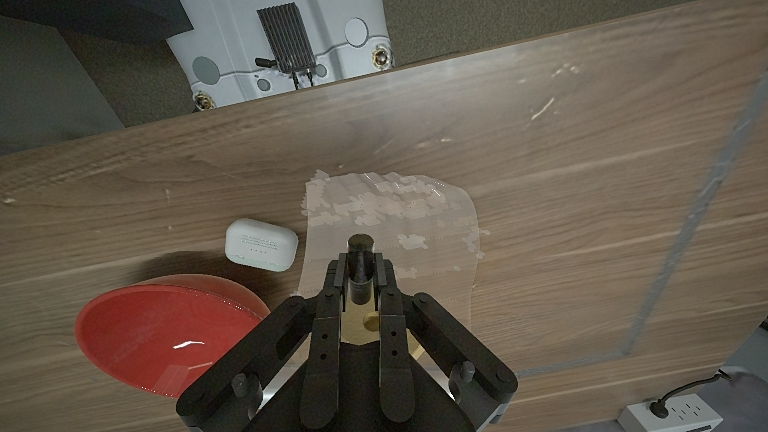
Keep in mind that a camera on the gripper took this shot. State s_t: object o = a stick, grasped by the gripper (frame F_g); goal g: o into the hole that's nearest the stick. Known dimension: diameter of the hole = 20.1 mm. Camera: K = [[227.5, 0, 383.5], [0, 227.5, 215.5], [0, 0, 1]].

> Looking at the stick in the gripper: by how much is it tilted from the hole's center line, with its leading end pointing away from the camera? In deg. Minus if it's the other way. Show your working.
If it were straight, the stick would be seen about 43° from end-on
It's seen about 34° from end-on
Its rear end leans 43 - 34 = 9° toward the camera, so its leading end points away from the camera
Answer: 9
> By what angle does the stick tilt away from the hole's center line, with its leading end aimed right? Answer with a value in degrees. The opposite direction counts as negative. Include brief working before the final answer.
Leading end at (360, 295)
50 mm back along its center line: (360, 253)
If it were straight, that would be at (362, 246)
The difference has a component of 0.8 px left
At about 1.39 px/mm, that's 0.8 / 1.39 = 0.6 mm
Its rear end leans asin(0.6 / 50) = 1° that way, so its leading end points right
Answer: 1
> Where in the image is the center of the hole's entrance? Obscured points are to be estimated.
(373, 321)
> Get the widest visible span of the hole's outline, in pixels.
22 px
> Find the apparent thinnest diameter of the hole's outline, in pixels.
19 px
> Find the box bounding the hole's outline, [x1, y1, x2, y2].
[362, 312, 384, 331]
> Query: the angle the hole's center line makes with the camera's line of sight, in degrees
38 degrees
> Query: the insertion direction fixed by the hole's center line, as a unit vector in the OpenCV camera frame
[-0.07, 0.89, 0.46]
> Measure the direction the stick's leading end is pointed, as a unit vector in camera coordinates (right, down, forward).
[-0.06, 0.80, 0.59]
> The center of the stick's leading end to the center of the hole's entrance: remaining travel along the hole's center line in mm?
31.8 mm
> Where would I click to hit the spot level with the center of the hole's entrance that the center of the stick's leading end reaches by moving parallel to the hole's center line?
(359, 321)
